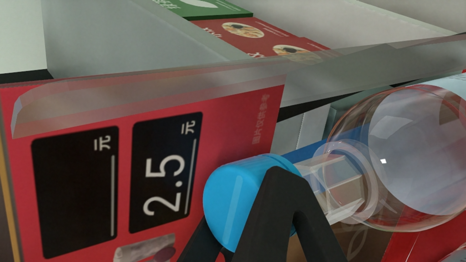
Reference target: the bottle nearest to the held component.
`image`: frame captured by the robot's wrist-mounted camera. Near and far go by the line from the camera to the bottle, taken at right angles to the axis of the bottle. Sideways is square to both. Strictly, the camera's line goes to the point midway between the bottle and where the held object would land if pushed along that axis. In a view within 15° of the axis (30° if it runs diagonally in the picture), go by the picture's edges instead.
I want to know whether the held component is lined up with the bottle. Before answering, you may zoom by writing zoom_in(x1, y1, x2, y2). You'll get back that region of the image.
zoom_in(150, 60, 350, 260)
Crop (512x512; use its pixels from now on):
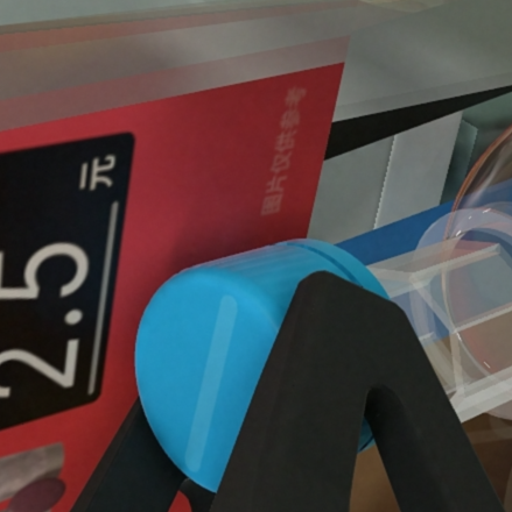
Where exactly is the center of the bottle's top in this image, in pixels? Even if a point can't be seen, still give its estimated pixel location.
[398, 349]
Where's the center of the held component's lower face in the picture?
[314, 347]
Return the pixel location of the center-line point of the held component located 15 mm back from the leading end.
[240, 374]
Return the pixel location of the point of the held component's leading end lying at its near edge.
[397, 314]
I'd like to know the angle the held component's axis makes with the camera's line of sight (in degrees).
41
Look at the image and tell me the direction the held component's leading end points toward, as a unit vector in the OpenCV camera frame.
[0.68, -0.12, 0.72]
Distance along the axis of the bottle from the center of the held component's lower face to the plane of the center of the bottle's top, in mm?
11 mm
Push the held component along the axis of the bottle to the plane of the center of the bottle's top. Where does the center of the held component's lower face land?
[371, 326]
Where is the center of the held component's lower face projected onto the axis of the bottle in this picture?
[340, 372]
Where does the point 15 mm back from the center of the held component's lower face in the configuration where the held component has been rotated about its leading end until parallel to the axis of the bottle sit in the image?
[224, 380]
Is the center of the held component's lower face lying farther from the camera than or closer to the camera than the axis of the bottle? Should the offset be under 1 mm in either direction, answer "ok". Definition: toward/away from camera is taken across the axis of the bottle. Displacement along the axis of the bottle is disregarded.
Farther
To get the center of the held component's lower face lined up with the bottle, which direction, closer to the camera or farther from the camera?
Closer
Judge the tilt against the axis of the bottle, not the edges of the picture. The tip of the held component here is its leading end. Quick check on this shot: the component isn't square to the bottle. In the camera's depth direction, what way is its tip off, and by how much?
Away from the camera, 13°
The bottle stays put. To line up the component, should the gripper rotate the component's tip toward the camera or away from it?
Rotate the tip 13° toward the camera.
